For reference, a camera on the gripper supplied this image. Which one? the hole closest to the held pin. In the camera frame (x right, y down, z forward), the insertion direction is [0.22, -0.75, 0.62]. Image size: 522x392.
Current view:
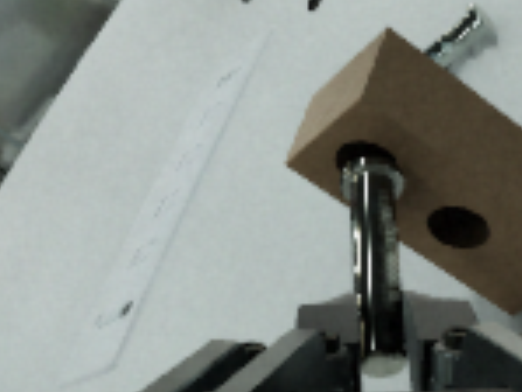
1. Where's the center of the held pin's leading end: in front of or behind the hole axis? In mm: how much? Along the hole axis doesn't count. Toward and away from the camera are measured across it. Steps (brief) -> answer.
Leading end at x=371, y=176, hole at x=367, y=165
Gap along the axis ≈ 4.3 mm
Pushed straight in, it lands at x=375, y=165
Its miss has a component of 2.4 px toward the viewer
Scale that way ≈ 2.46 px/mm
Offset = 2.4 / 2.46 = 1.0 mm
So: 1.0 mm in front
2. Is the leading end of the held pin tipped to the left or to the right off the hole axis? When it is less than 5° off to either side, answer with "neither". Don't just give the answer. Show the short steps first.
Leading end at x=371, y=176
50 mm back along its center line: x=379, y=336
If it were straight, that would be at x=320, y=330
The difference has a component of 58.3 px to the right
At about 4.27 px/mm, that's 58.3 / 4.27 = 13.7 mm
Its tail end leans asin(13.7 / 50) = 16° that way, so its leading end points to the left
So: Left
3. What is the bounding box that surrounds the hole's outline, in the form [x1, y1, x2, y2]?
[334, 141, 399, 188]
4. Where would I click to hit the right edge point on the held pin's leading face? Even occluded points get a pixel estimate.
x=402, y=180
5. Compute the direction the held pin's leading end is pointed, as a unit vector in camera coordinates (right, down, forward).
[-0.06, -0.78, 0.62]
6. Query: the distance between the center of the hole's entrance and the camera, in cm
26.1 cm
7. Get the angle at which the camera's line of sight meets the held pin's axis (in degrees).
48
